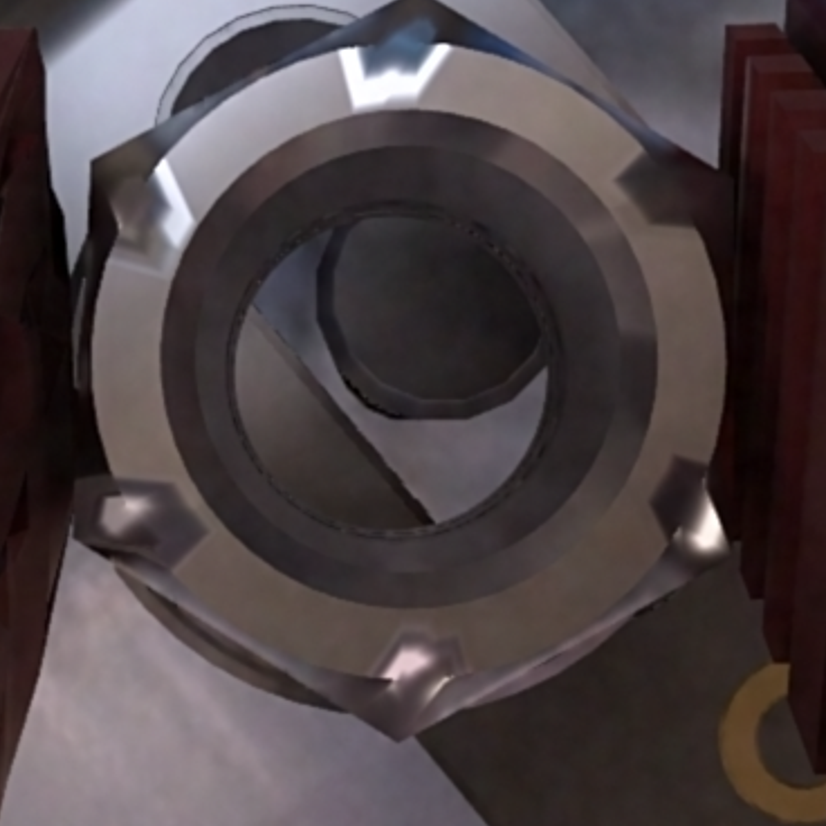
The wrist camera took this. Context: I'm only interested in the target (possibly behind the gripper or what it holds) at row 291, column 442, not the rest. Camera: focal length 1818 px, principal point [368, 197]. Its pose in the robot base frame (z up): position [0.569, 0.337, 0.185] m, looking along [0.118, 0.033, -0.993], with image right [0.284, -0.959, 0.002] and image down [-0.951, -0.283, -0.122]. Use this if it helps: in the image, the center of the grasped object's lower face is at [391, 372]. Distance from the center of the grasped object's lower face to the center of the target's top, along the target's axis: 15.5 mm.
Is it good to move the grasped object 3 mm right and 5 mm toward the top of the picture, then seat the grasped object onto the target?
Yes. It's already straight, so go ahead.
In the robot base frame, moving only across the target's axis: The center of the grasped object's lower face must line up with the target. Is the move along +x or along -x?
+x
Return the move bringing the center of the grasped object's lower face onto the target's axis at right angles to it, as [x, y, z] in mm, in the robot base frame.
[5.7, -1.6, 0.0]
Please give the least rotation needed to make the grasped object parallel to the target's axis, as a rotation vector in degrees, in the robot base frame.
[-1, 0, 0]
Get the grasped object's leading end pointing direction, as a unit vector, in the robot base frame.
[0.00, 0.01, -1.00]
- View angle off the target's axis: 4.7°
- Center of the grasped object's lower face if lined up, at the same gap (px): [455, 269]
